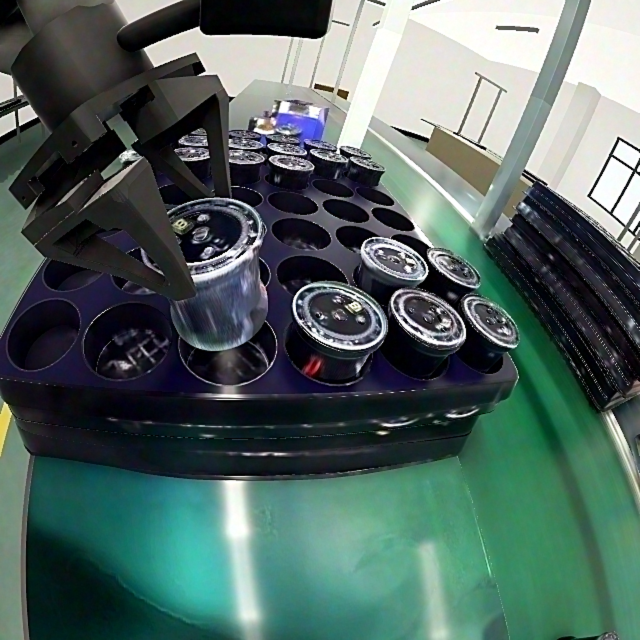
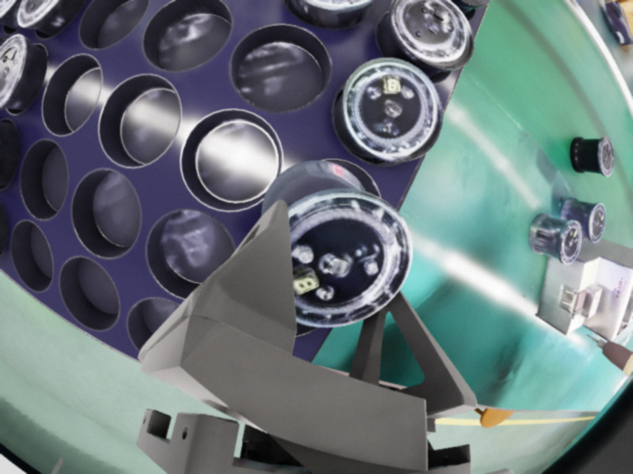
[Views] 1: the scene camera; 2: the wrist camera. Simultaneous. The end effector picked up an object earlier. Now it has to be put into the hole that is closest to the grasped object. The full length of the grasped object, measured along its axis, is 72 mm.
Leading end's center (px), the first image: (220, 309)
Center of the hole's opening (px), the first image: (227, 342)
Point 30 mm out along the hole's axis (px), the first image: (228, 313)
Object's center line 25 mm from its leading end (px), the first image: (214, 286)
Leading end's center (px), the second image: (314, 211)
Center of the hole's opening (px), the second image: (333, 210)
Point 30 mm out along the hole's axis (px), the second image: (343, 216)
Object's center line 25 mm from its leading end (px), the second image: (321, 226)
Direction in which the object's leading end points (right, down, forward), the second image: [-0.16, -0.44, 0.89]
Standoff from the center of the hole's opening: 17.8 mm
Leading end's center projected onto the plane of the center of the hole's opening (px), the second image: (311, 208)
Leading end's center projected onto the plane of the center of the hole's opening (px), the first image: (220, 326)
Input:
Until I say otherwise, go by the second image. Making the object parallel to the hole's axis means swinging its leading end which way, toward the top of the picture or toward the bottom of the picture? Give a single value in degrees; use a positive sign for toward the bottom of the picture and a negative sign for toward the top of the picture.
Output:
12.3
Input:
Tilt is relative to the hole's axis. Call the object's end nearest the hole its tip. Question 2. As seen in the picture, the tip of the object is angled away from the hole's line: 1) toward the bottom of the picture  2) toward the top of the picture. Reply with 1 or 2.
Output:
2
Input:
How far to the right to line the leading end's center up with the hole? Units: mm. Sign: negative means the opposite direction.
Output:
16.5
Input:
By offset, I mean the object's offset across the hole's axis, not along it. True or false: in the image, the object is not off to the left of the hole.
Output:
False
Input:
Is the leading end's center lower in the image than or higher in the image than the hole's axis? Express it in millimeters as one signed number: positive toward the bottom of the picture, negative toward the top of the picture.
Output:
-1.6
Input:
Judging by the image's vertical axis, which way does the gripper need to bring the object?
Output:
Down
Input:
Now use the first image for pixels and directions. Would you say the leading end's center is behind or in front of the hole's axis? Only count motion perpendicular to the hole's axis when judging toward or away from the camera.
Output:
Behind
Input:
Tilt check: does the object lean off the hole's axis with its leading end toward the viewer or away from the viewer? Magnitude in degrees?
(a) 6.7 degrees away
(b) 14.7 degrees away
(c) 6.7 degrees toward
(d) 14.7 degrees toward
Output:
a
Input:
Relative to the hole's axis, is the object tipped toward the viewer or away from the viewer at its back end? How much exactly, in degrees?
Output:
6.7 degrees toward
